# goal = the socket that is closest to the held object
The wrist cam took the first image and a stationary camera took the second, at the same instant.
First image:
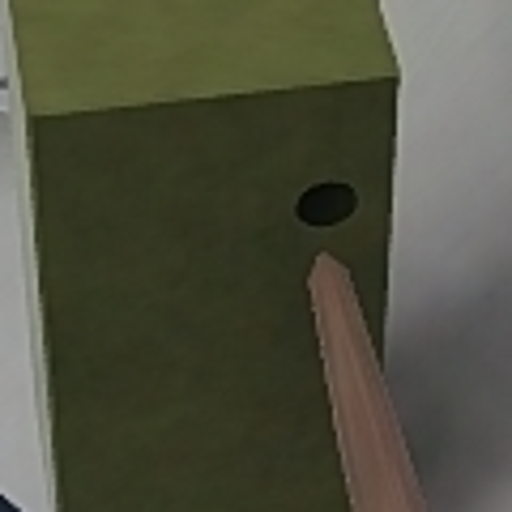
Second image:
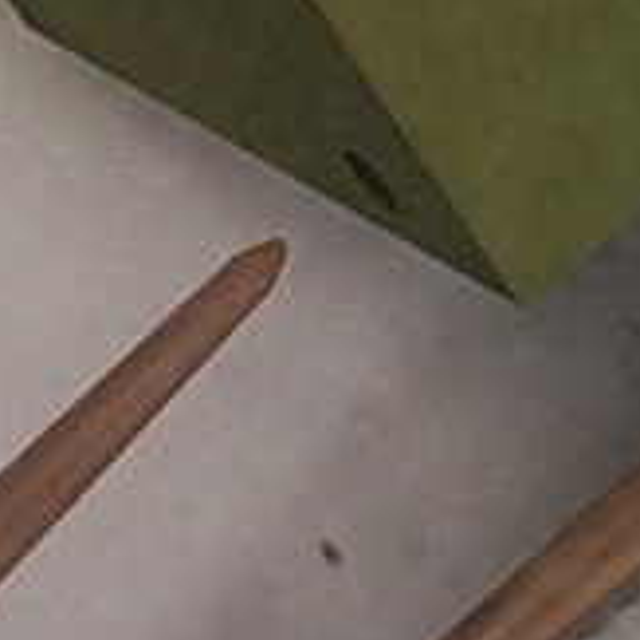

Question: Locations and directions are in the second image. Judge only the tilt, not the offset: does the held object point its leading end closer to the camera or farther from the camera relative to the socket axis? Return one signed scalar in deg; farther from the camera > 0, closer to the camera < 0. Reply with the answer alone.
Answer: 12
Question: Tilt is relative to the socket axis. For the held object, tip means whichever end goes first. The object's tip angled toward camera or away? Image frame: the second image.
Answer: away
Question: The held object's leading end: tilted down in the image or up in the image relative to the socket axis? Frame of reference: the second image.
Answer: up
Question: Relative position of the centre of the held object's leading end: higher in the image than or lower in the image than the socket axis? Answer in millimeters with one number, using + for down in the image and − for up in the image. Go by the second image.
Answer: -1
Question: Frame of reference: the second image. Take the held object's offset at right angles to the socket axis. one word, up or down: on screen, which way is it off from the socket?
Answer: up
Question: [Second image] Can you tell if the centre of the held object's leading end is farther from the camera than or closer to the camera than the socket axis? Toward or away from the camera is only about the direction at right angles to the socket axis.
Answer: closer
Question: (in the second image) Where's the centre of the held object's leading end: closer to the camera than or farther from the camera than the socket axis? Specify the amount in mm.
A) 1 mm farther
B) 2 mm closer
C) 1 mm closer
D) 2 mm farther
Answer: B
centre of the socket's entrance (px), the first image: (326, 204)
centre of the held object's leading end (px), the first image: (323, 259)
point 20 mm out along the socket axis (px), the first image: (368, 360)
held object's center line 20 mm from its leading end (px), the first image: (357, 389)
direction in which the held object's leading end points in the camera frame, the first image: [-0.11, -0.50, 0.86]
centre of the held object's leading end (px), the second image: (281, 244)
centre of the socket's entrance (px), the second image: (373, 183)
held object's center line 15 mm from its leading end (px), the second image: (142, 383)
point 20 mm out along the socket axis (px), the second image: (164, 364)
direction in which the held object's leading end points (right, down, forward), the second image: [0.68, -0.64, 0.36]
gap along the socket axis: 8 mm
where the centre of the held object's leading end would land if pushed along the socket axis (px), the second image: (369, 168)
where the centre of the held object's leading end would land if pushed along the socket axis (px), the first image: (307, 196)
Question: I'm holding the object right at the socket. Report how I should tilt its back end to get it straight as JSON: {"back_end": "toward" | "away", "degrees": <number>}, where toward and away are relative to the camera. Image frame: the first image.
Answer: {"back_end": "away", "degrees": 12}
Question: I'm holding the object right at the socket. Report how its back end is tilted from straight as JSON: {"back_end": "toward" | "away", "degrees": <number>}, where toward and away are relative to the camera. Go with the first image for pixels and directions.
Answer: {"back_end": "toward", "degrees": 12}
